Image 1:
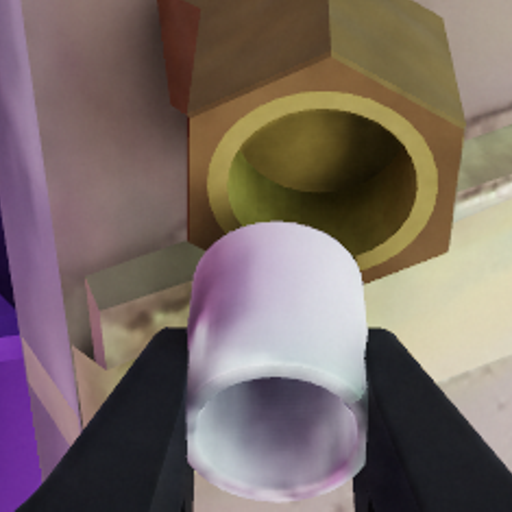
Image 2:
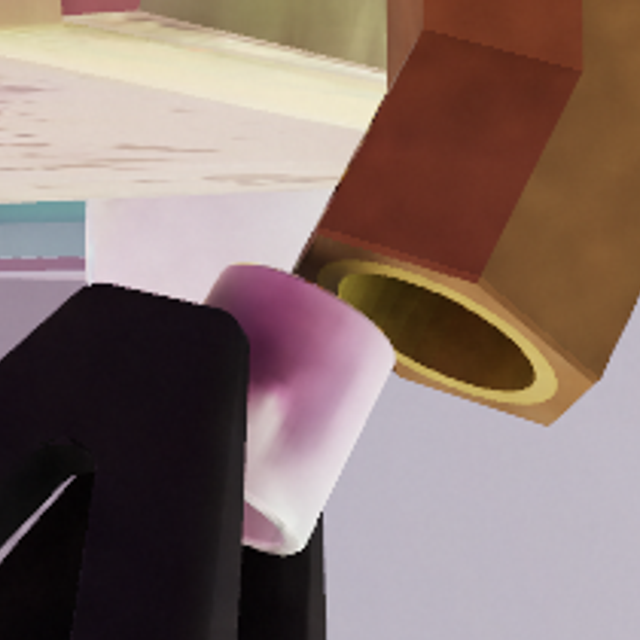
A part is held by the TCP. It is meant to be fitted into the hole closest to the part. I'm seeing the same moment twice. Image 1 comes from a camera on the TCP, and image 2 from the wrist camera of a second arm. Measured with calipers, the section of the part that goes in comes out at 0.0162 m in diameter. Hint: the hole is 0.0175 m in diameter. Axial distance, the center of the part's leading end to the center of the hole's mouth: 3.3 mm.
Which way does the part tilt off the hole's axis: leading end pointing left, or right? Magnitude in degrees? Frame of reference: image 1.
0°

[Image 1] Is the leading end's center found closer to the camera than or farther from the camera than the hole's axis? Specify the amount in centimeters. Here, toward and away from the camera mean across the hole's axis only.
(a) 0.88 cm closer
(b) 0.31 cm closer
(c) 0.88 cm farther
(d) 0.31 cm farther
c

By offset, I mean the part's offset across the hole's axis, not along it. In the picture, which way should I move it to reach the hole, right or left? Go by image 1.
right

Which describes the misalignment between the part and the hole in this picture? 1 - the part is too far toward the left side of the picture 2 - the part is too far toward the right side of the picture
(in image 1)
1

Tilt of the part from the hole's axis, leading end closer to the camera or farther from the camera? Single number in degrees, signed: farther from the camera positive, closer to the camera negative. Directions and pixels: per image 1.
-1

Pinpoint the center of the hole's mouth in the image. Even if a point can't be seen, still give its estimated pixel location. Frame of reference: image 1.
x=322, y=187

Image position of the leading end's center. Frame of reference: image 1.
x=277, y=285

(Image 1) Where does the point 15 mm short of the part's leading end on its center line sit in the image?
x=276, y=411

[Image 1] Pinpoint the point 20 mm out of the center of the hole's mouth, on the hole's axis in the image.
x=327, y=346

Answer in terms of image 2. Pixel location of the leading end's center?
x=309, y=314

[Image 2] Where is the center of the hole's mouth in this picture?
x=436, y=333

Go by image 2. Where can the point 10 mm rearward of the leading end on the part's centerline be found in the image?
x=252, y=420

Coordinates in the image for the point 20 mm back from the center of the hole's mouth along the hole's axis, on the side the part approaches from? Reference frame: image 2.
x=327, y=549

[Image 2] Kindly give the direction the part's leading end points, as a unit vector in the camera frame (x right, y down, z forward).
[0.46, -0.81, 0.37]

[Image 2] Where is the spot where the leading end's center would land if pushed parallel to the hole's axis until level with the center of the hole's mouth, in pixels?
x=327, y=280

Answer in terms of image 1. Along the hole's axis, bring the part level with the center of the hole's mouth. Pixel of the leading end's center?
x=277, y=261

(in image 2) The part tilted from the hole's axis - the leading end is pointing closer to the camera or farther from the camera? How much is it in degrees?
closer, 1°
